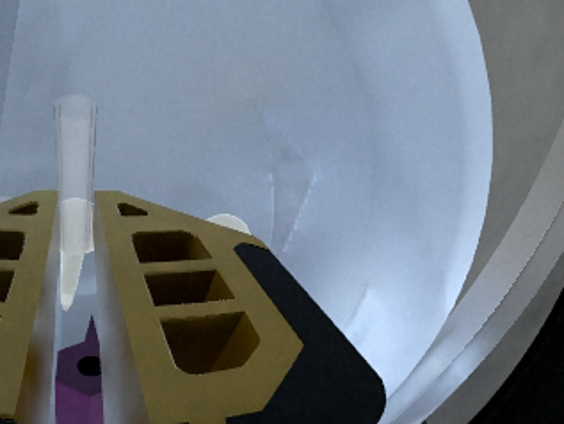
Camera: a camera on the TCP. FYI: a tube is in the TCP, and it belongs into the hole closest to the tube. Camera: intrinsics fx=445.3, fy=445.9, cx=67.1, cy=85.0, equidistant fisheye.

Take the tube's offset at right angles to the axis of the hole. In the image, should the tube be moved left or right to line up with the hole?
Right
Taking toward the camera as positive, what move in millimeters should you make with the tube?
1.5 mm
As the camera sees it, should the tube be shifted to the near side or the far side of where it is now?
the near side
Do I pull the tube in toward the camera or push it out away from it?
Pull it in toward the camera, 1.5 mm.
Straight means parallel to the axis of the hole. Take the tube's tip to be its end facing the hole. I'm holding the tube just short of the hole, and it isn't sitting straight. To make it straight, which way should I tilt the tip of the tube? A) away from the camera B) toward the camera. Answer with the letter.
B
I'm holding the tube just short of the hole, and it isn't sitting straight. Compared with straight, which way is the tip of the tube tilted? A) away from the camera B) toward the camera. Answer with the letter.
A
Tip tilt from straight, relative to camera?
20° away from the camera.
